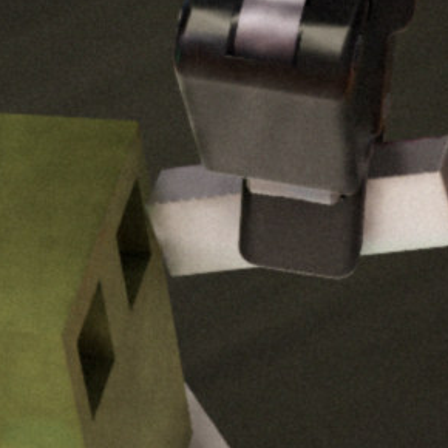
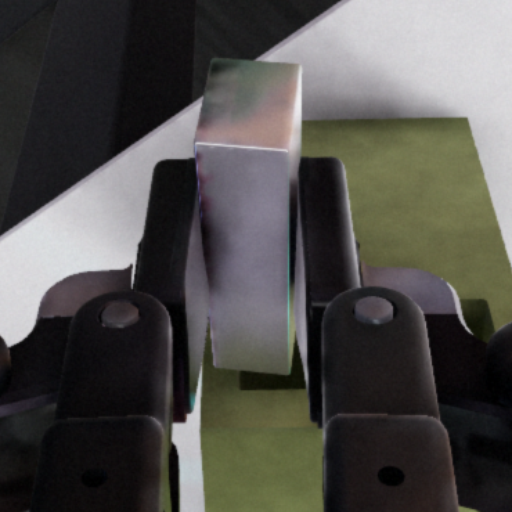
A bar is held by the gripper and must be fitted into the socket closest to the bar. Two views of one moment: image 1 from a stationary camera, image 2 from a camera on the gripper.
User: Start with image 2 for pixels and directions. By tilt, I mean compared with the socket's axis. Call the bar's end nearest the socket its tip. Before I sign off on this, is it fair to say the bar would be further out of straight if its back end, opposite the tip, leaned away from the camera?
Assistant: No
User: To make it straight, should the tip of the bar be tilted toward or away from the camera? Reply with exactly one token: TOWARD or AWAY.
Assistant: TOWARD
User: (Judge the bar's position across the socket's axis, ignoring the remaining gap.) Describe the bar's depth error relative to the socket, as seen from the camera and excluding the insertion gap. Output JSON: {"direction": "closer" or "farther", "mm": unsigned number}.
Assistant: {"direction": "closer", "mm": 2}
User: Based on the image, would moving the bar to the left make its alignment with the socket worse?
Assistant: Yes
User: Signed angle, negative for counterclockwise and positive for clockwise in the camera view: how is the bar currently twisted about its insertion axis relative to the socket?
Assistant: 8°
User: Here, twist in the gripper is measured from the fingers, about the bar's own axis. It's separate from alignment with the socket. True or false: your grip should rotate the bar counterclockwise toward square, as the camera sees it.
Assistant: True
